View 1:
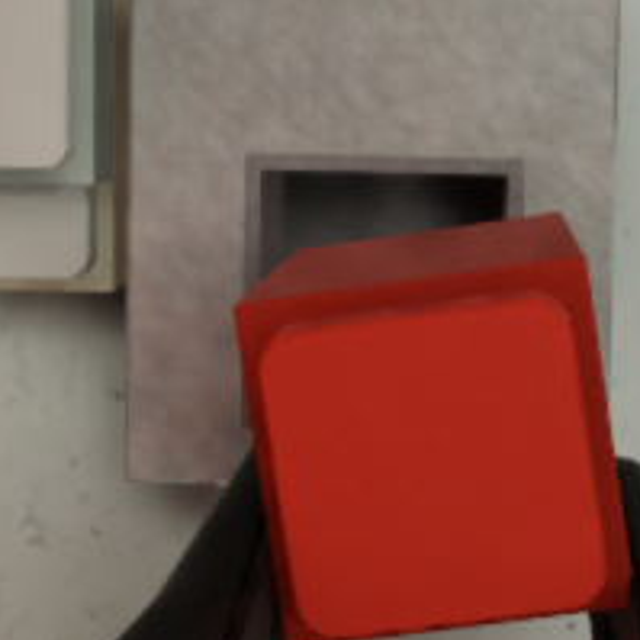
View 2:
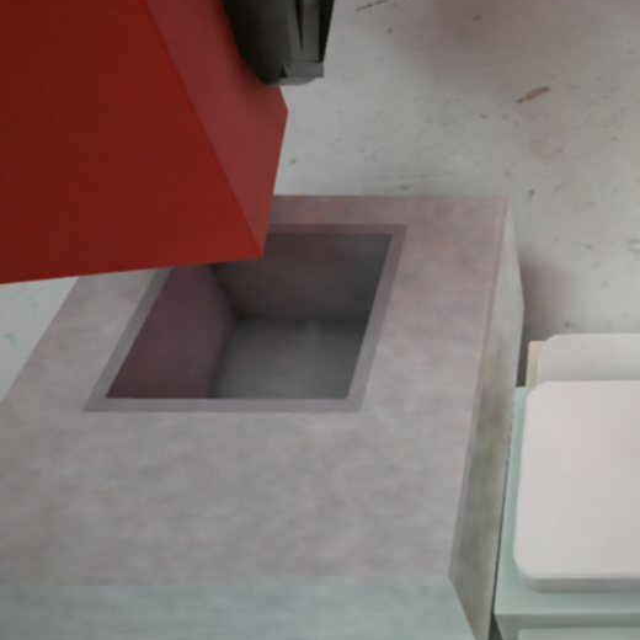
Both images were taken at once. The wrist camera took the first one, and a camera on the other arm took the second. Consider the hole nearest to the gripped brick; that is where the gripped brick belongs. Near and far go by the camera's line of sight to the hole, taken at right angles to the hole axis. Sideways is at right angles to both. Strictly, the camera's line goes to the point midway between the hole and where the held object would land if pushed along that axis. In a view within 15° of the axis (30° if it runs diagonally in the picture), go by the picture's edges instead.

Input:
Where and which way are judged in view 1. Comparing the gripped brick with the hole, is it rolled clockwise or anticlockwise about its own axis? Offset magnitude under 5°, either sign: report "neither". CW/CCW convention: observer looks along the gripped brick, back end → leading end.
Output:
Anticlockwise
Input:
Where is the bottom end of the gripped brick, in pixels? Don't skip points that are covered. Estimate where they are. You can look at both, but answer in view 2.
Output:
(154, 188)
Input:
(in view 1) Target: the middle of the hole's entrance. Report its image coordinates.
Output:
(381, 295)
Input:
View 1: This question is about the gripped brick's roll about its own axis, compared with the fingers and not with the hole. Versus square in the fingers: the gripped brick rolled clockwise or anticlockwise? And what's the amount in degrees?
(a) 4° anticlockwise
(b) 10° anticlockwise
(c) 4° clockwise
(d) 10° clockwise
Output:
b
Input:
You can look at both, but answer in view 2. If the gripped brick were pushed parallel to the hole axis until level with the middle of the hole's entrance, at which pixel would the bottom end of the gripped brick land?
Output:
(209, 285)
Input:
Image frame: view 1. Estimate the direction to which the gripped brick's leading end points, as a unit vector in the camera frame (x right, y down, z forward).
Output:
[0.05, -0.05, 1.00]
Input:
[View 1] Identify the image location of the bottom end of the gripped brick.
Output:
(448, 362)
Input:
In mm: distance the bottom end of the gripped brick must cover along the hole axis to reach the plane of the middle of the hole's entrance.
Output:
19.0 mm
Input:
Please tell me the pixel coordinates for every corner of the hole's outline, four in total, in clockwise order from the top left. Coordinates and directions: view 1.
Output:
(261, 169), (508, 175), (502, 420), (257, 413)
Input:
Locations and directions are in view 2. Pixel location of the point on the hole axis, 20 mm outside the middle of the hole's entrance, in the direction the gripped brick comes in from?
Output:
(209, 206)
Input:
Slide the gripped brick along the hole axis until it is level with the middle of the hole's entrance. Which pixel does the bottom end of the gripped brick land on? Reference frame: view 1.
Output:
(450, 331)
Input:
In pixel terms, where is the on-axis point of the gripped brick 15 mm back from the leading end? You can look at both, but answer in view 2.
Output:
(100, 91)
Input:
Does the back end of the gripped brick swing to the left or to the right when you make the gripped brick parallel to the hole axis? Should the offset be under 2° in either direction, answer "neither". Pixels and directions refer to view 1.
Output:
neither
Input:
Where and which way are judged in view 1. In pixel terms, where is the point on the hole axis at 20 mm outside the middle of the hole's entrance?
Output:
(369, 323)
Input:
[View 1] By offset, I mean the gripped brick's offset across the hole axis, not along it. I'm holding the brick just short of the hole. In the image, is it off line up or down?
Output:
down
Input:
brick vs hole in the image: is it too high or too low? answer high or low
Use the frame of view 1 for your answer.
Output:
low
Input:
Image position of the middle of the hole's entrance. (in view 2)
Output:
(261, 308)
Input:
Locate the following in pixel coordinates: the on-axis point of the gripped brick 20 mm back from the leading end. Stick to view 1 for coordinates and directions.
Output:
(441, 404)
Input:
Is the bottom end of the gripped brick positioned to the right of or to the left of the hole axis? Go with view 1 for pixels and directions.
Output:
Right
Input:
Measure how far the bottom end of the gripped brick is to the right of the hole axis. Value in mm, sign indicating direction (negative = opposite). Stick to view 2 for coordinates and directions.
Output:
-4.8
